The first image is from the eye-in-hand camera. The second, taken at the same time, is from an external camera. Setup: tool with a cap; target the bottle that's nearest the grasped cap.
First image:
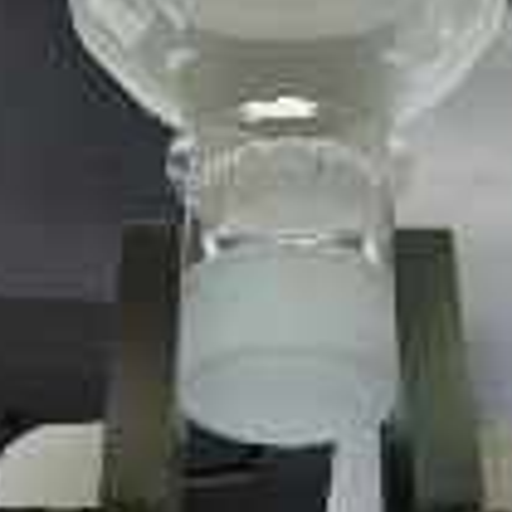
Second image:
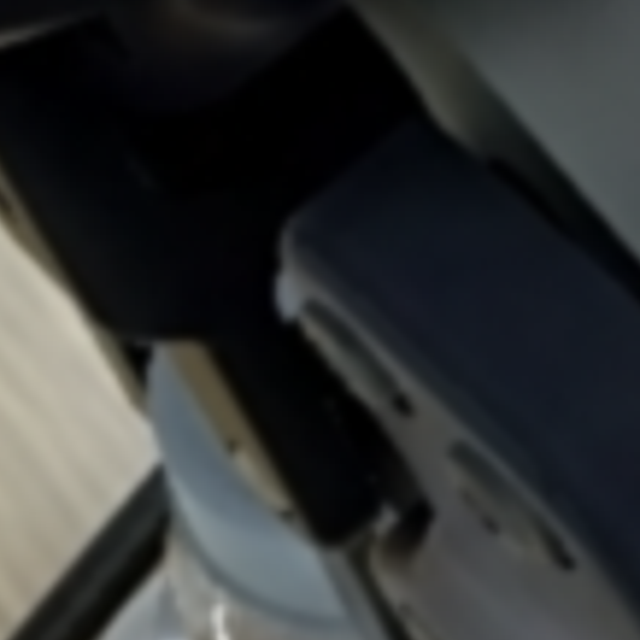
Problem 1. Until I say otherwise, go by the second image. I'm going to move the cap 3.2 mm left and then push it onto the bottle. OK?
No. Tilt the cap's rear end 5° right and 3° farther from the camera, pivoting on its leading end. Then make that move, and push it straight on.
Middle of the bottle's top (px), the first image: (290, 250)
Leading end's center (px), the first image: (288, 309)
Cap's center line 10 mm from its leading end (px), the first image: (289, 382)
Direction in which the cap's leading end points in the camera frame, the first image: [0.00, -0.76, 0.65]
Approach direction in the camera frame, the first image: [0.00, -0.82, 0.57]
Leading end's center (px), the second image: (377, 452)
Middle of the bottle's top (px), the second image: (346, 529)
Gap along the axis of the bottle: 6.1 mm
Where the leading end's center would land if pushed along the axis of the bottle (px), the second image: (388, 502)
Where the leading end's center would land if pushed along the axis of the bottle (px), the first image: (288, 264)
